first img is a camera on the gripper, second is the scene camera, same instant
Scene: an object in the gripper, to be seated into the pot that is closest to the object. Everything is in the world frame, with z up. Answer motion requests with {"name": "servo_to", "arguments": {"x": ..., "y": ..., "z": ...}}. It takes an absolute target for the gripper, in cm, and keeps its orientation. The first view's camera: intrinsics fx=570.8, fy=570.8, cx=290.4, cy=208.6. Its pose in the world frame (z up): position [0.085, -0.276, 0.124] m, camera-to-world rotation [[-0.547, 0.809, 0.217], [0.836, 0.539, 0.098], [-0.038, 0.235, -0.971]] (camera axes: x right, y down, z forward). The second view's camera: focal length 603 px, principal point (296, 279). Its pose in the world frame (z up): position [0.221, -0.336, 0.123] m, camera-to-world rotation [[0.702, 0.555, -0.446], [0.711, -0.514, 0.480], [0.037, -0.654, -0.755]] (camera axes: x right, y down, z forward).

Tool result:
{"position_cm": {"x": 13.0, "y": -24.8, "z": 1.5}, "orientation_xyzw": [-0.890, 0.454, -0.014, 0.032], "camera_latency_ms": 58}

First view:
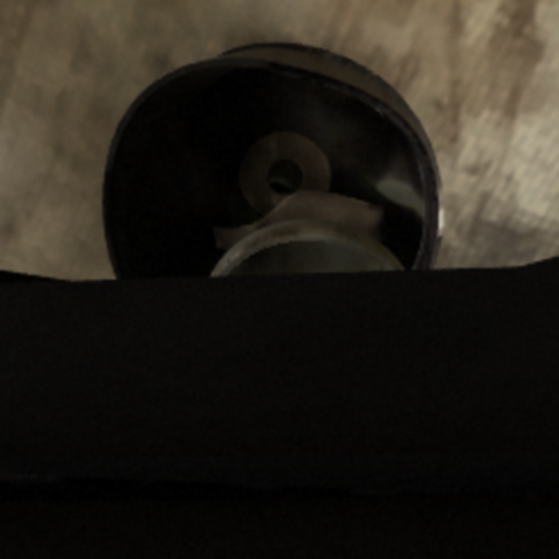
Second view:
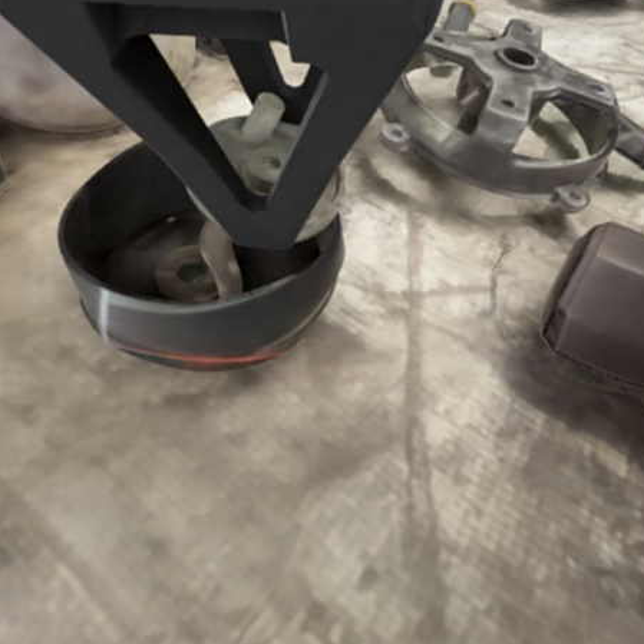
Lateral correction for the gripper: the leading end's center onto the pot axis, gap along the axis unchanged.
{"name": "servo_to", "arguments": {"x": 12.3, "y": -26.5, "z": 1.5}}
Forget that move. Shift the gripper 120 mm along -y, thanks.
{"name": "servo_to", "arguments": {"x": 13.0, "y": -36.8, "z": 1.5}}
